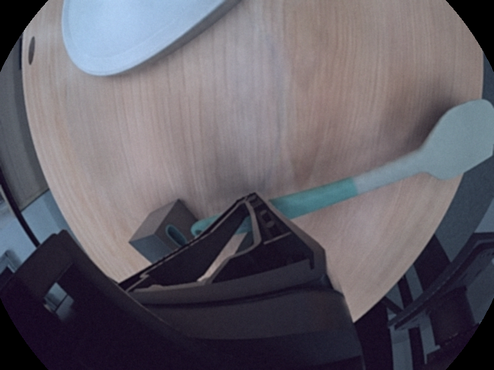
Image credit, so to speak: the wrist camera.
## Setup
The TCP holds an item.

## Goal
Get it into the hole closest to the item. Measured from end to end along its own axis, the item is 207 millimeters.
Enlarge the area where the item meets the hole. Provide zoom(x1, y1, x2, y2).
zoom(150, 190, 270, 310)
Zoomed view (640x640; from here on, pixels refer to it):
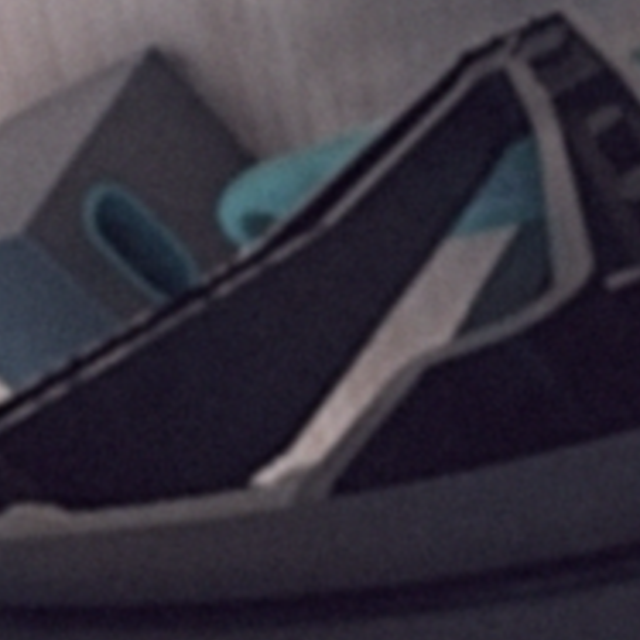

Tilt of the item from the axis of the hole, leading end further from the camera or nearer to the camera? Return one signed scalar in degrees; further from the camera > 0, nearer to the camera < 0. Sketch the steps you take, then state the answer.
If it were straight, the item would be seen about 44° from end-on
It's seen about 43° from end-on
Its back end leans 44 - 43 = 1° nearer to the camera, so its leading end points further from the camera
=> 1

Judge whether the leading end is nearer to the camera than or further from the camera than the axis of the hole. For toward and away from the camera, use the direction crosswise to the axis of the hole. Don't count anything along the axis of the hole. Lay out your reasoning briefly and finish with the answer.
Leading end at [234, 227], hole at [143, 247]
Gap along the axis ≈ 9.3 mm
Pushed straight in, it lands at [190, 239]
Its miss has a component of 47.3 px further from the camera
Scale that way ≈ 5.59 px/mm
Offset = 47.3 / 5.59 = 8.5 mm
=> Further
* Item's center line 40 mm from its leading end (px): [483, 162]
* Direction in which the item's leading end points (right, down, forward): [-0.83, 0.32, 0.45]
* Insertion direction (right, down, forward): [-0.83, 0.35, 0.44]
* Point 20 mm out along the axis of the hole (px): [243, 219]
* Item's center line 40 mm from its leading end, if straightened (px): [484, 152]
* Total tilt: 2 degrees
